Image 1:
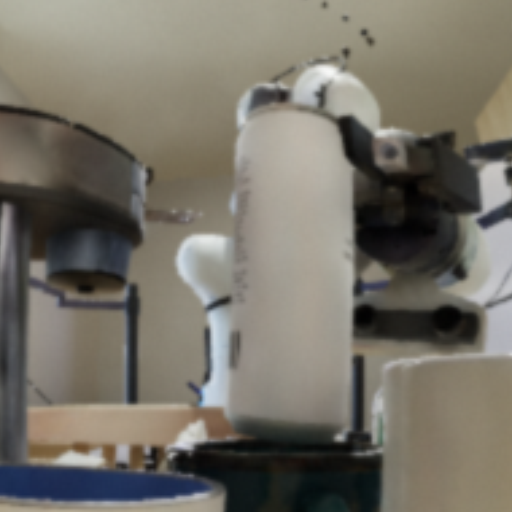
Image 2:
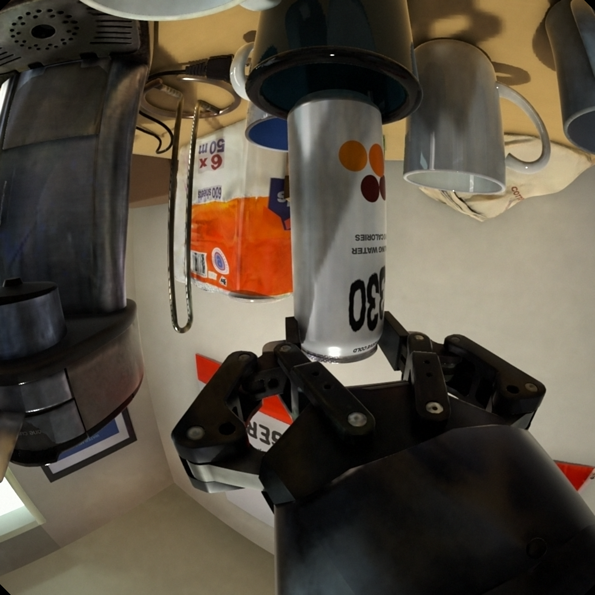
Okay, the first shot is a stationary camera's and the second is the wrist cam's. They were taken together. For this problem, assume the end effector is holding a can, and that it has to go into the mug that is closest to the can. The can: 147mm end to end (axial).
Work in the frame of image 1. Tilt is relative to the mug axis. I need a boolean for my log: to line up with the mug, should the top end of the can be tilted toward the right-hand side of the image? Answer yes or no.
no

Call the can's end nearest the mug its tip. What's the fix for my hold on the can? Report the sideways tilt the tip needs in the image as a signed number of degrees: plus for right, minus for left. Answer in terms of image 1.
5°

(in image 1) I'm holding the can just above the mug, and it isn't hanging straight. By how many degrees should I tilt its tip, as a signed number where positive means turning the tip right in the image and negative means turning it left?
5°

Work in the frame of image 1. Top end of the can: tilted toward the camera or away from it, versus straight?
Toward
